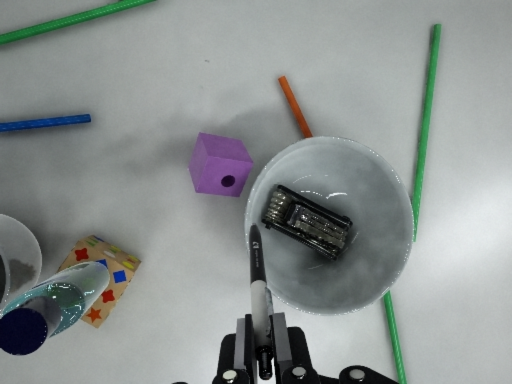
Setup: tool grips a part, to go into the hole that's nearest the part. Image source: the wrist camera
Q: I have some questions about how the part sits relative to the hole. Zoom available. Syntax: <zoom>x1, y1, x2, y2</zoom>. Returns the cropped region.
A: <zoom>190, 140, 330, 280</zoom>
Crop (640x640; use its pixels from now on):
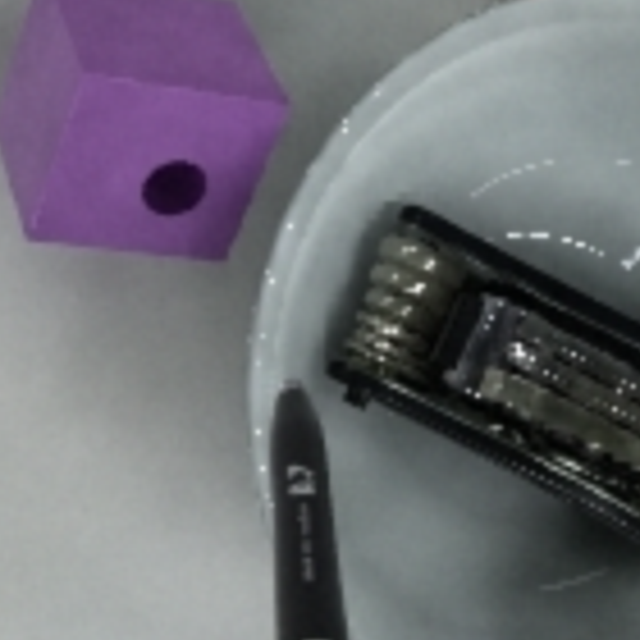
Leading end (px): (292, 386)
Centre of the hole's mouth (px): (174, 188)
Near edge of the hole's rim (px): (164, 164)
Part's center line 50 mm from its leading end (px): (305, 551)
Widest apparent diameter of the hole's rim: 67 px
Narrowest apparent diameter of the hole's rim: 52 px
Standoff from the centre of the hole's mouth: 56.9 mm
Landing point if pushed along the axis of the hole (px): (201, 181)

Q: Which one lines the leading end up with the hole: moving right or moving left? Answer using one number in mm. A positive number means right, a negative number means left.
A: -5.1

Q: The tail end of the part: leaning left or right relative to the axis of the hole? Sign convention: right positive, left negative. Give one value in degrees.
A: -8.7

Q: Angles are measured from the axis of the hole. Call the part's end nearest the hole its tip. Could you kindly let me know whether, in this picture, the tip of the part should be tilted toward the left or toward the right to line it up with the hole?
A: The tip should be tilted toward the left.

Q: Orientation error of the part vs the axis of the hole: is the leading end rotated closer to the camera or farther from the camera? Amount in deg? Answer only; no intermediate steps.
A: Farther, 21.8°

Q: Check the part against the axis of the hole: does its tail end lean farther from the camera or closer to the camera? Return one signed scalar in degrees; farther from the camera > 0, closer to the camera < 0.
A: -21.8
